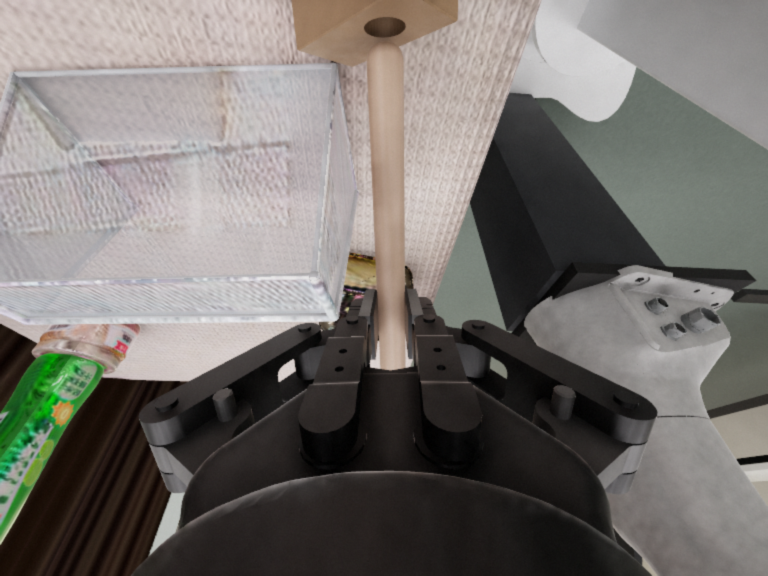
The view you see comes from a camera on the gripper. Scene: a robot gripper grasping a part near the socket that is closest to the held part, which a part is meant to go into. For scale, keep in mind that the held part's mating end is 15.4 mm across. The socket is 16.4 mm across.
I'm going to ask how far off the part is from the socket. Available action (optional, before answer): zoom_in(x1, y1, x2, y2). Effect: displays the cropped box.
zoom_in(300, 0, 530, 230)
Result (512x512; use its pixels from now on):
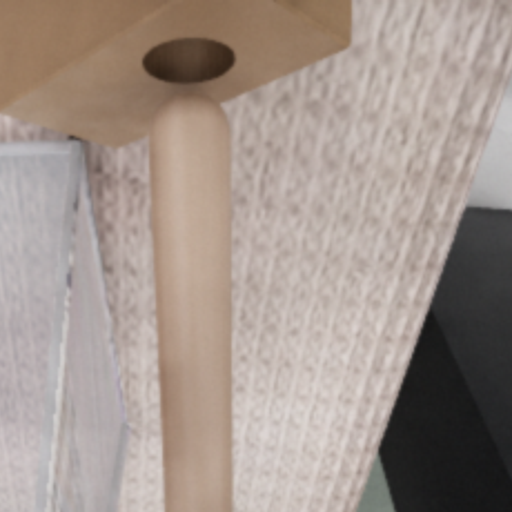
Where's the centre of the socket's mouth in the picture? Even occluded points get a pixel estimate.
(188, 62)
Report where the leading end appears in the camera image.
(188, 101)
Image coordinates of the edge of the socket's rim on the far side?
(189, 83)
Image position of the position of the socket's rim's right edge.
(235, 59)
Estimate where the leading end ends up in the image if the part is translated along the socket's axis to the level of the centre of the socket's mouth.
(187, 68)
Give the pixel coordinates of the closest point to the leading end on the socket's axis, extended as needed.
(189, 95)
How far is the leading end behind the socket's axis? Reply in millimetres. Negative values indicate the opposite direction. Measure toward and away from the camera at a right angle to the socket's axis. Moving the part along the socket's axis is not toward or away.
+2.1
